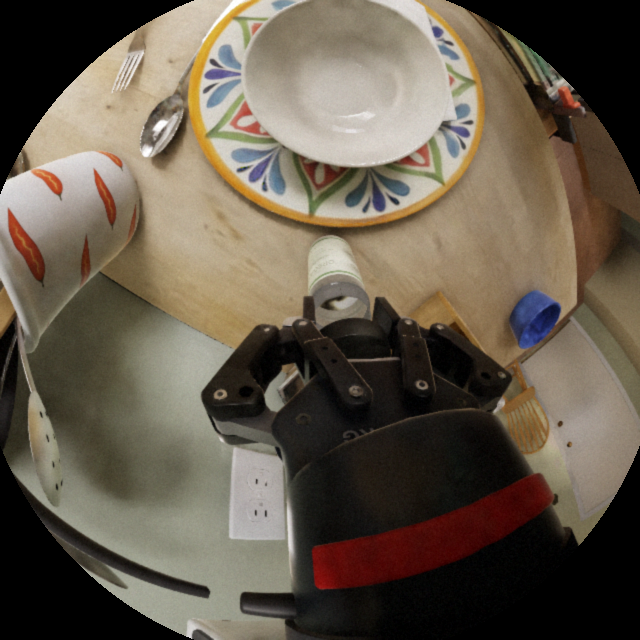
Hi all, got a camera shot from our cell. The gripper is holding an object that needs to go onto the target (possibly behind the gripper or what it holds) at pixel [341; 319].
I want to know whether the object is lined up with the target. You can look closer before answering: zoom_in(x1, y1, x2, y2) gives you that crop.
zoom_in(290, 280, 400, 390)
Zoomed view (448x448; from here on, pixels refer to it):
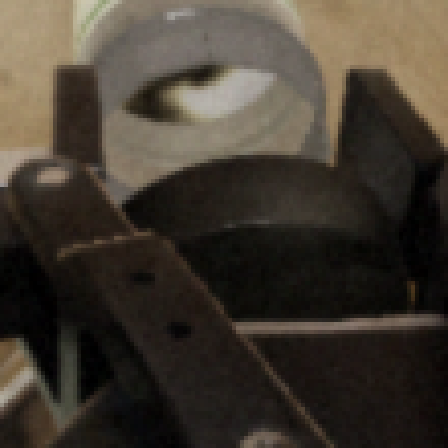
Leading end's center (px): [242, 267]
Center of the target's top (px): [208, 161]
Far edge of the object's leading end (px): [257, 355]
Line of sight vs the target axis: 42°
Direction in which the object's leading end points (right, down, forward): [-0.06, -0.68, 0.73]
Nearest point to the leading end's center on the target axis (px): [225, 250]
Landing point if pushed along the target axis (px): [225, 178]
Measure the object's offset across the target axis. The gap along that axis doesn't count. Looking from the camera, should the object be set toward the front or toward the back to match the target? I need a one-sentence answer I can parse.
It should be set toward the front.
